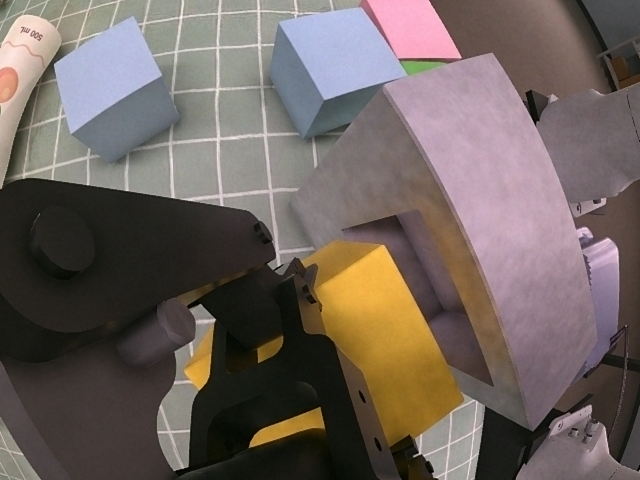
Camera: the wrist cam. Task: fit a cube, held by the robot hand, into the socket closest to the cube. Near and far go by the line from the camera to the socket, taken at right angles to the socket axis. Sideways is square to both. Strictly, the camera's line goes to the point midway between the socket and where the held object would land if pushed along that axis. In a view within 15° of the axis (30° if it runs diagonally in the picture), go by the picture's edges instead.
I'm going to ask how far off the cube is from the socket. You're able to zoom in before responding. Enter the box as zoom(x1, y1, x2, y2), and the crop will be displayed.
zoom(260, 120, 570, 430)
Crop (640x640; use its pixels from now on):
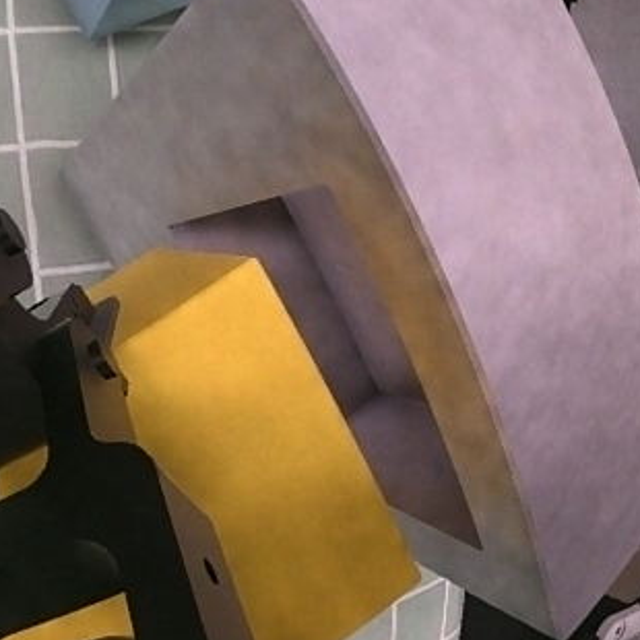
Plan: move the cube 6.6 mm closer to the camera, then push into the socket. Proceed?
No. Tilt the cube's rear end 6° closer to the camera, pivoting on its leading end. Then make that move, and guide it straight in.
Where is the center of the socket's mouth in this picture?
(308, 366)
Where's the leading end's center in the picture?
(276, 393)
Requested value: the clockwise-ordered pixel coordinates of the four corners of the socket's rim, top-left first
(167, 226), (326, 182), (488, 554), (297, 458)
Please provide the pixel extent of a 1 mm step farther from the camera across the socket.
1.8
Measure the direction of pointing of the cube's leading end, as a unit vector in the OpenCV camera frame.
[0.84, -0.53, 0.12]
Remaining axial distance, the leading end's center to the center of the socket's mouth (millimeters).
6.6 mm
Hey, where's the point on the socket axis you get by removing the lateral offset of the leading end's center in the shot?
(283, 385)
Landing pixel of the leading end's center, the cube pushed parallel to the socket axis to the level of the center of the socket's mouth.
(300, 375)
